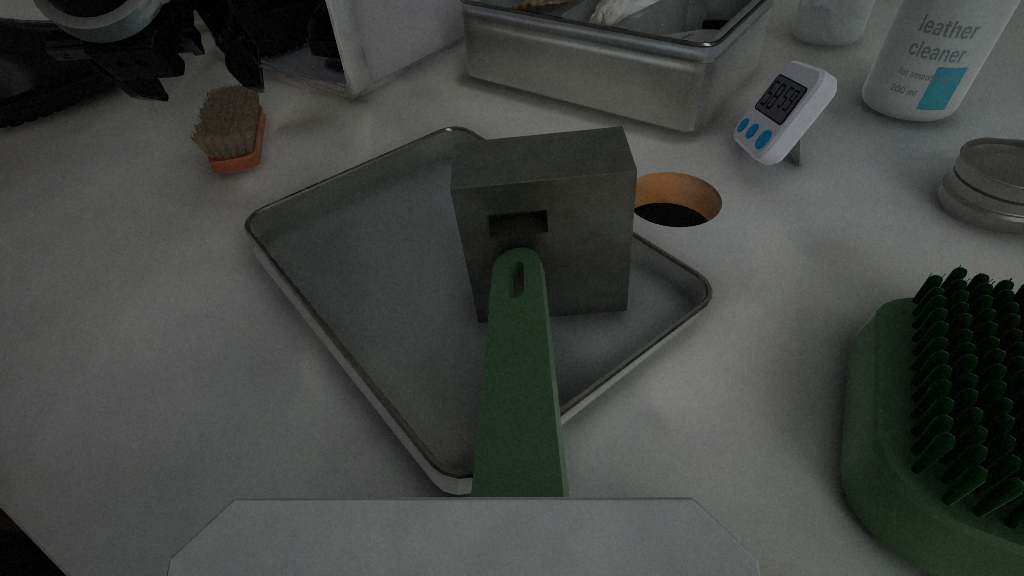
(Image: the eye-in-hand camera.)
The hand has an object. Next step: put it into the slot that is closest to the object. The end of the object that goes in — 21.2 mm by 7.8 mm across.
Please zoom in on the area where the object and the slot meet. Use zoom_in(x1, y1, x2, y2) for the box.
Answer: zoom_in(380, 90, 660, 370)
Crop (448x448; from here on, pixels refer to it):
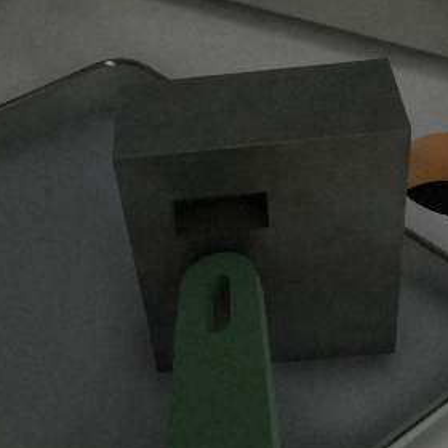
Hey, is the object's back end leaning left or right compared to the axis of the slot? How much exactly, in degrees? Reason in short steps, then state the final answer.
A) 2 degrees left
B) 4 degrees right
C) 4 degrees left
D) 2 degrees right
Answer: Leading end at (221, 262)
50 mm back along its center line: (221, 414)
If it were straight, that would be at (227, 402)
The difference has a component of 6.5 px left
At about 4.26 px/mm, that's 6.5 / 4.26 = 1.5 mm
Its back end leans asin(1.5 / 50) = 2° that way, so its leading end points right
Final answer: A
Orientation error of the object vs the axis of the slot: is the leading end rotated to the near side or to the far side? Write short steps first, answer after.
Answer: If it were straight, the object would be seen about 41° from end-on
It's seen about 46° from end-on
Its back end leans 46 - 41 = 5° to the far side, so its leading end points to the near side
Final answer: Near side
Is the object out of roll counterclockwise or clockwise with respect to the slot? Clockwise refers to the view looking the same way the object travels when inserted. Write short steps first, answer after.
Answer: Across its leading end, its midline runs from (202, 265) to (239, 258)
Matched to the slot, that would run from (202, 263) to (240, 260)
So it's rolled about 11° counterclockwise
Final answer: Counterclockwise
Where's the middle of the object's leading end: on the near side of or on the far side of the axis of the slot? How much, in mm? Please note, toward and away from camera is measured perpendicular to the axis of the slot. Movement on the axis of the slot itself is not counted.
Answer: Far side, 14.7 mm
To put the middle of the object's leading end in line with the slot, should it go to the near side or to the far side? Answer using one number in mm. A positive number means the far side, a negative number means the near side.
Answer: -14.7
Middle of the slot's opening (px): (220, 214)
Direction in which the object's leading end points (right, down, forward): [0.00, -0.76, 0.65]
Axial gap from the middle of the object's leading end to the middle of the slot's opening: 2.3 mm
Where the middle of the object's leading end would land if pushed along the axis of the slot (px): (221, 256)
